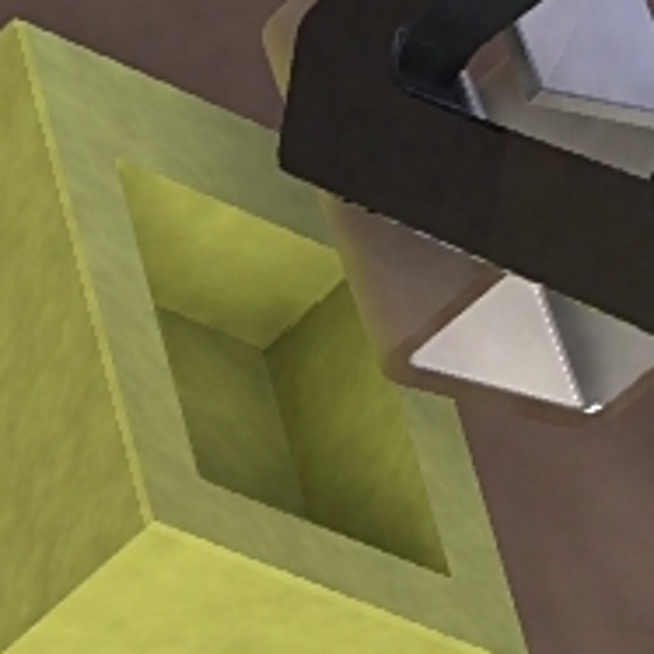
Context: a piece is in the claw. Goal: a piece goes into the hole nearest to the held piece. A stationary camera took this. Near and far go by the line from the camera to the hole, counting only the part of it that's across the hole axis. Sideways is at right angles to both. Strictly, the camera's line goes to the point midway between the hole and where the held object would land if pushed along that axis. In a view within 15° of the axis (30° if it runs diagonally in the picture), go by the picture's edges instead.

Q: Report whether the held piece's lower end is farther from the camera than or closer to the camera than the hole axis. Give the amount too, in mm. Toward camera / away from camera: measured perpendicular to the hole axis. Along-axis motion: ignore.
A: 0 mm

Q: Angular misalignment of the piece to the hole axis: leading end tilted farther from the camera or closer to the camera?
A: Farther

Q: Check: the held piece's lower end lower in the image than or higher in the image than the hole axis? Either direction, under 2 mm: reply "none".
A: none

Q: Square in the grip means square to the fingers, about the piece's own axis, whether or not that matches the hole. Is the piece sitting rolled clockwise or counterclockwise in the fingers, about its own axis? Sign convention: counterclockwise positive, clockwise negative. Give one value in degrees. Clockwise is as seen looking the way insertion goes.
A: 6.9

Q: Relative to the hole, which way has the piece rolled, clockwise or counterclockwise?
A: Counterclockwise

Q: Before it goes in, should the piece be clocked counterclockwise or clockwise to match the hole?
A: clockwise
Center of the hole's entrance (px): (282, 366)
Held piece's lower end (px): (416, 239)
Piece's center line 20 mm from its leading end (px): (590, 92)
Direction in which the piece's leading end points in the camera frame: [-0.66, 0.56, 0.51]
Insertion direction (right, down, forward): [-0.66, 0.58, 0.48]
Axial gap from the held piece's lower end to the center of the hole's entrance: 17 mm
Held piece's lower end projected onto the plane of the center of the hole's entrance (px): (276, 362)
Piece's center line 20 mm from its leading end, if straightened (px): (590, 86)
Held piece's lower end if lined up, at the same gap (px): (422, 243)
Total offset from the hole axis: 1 mm
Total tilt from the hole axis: 2.2°
